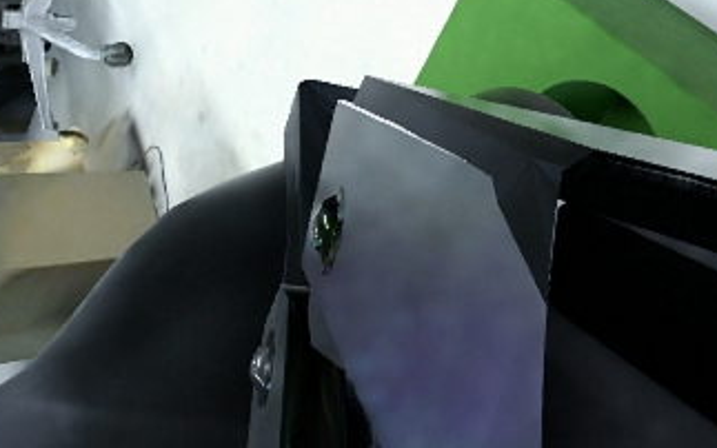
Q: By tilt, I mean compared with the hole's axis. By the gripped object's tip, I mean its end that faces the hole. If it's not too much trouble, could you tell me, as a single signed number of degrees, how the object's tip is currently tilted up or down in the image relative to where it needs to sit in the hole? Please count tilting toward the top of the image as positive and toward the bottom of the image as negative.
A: +13.3°
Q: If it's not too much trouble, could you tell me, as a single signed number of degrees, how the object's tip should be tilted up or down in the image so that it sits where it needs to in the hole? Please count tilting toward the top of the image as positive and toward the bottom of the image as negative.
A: -13.3°
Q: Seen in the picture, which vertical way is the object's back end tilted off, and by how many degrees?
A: Down, 13.3°
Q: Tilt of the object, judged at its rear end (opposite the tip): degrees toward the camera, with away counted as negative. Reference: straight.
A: 8.8°
